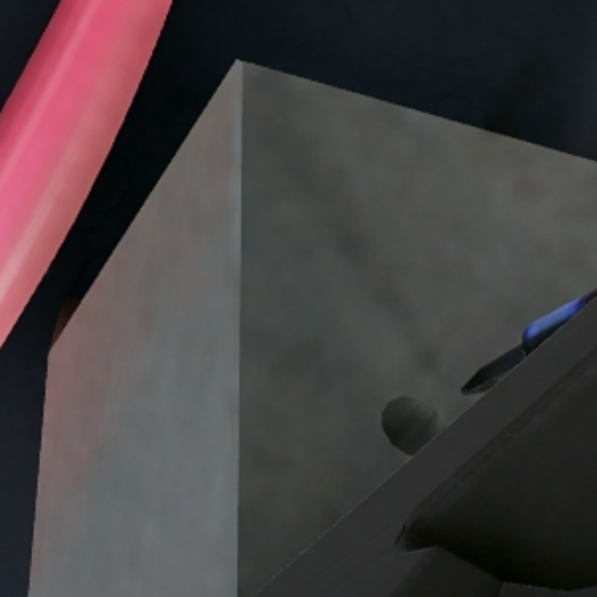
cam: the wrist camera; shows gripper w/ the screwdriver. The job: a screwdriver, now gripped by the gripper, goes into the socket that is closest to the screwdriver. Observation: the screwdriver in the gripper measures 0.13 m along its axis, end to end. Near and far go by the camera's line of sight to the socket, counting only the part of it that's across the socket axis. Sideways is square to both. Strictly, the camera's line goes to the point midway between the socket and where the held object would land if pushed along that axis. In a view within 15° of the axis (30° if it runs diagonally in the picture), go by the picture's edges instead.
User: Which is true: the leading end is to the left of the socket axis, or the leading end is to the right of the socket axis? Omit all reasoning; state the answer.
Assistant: Right

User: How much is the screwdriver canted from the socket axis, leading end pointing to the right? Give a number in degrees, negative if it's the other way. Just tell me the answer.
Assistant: -16

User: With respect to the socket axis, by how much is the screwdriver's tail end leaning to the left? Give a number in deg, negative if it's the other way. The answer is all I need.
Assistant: -16

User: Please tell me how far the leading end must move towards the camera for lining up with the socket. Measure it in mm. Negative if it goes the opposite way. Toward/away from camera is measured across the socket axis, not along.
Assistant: +5.4

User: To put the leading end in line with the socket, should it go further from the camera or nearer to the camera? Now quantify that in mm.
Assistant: 5.4 mm nearer
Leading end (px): (464, 391)
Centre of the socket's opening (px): (413, 426)
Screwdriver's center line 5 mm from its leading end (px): (503, 370)
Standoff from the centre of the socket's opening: 1.5 mm
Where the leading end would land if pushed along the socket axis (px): (456, 400)
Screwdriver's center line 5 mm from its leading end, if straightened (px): (491, 359)
